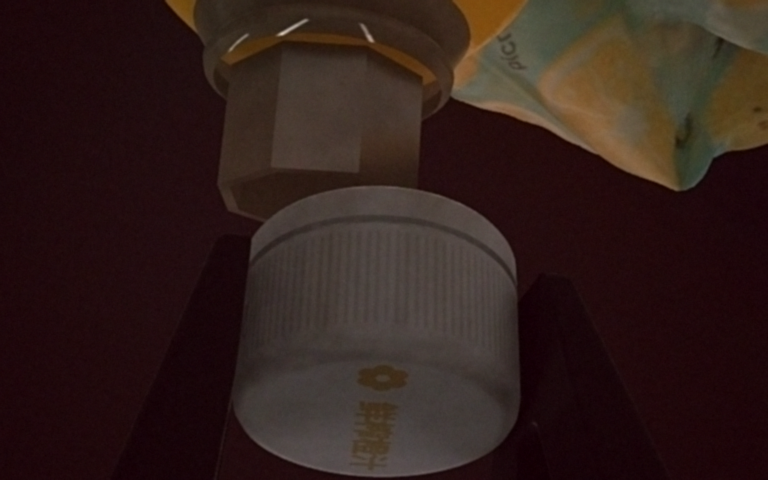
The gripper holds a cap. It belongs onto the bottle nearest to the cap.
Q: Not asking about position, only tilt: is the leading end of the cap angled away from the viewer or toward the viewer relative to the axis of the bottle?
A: Away
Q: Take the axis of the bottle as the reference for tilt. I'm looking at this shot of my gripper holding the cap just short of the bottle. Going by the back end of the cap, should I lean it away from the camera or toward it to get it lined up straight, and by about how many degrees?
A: Away from the camera, 21°
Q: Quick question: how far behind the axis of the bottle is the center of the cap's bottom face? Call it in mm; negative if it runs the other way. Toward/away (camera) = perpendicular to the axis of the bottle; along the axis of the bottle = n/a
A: -6
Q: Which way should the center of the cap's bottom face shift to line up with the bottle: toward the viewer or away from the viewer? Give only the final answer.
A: Away
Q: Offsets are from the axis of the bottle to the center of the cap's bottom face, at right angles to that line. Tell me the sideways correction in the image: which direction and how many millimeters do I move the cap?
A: Left, 8 mm
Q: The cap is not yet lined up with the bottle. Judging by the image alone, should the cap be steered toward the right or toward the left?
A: Toward the left
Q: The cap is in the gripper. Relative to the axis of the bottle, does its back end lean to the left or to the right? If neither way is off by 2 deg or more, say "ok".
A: ok
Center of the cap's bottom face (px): (380, 272)
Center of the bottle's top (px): (318, 204)
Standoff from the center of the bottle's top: 10 mm
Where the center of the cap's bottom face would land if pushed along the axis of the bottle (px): (385, 192)
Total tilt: 21 deg
